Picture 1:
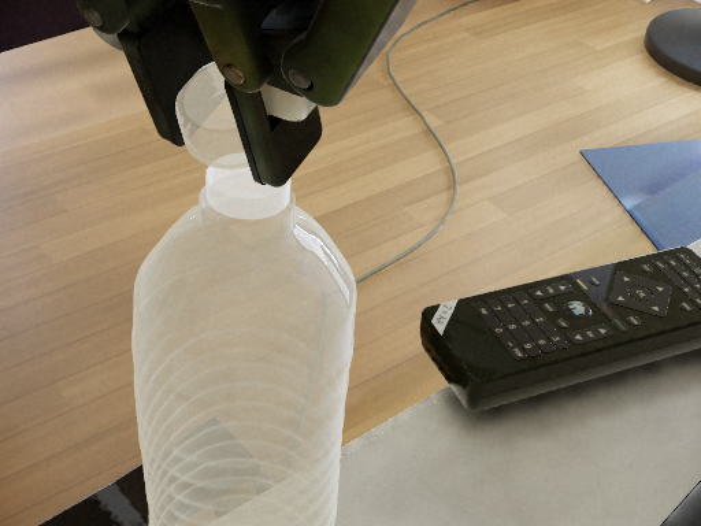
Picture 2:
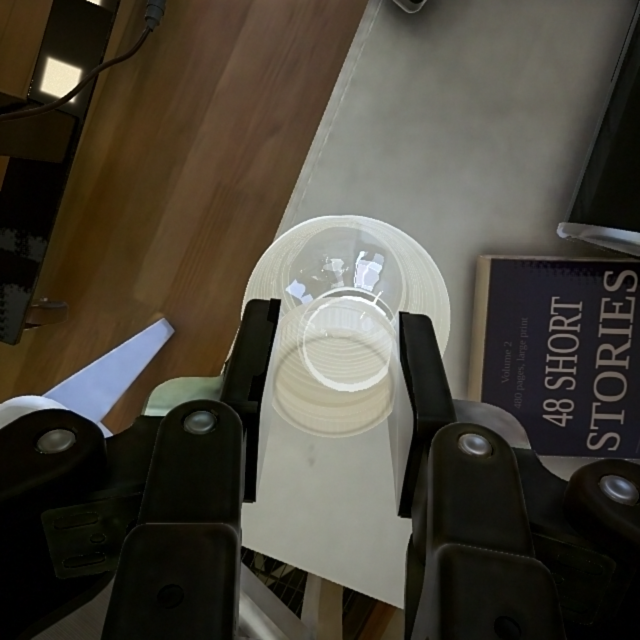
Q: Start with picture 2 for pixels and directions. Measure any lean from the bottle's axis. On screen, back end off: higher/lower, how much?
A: Lower, 22°
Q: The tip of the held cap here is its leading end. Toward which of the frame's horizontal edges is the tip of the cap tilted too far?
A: Toward the top edge
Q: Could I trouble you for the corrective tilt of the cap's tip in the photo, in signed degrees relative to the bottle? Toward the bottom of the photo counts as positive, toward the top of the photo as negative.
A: +22°
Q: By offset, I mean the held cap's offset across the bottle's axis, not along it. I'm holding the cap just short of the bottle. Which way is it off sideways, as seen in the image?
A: Left.
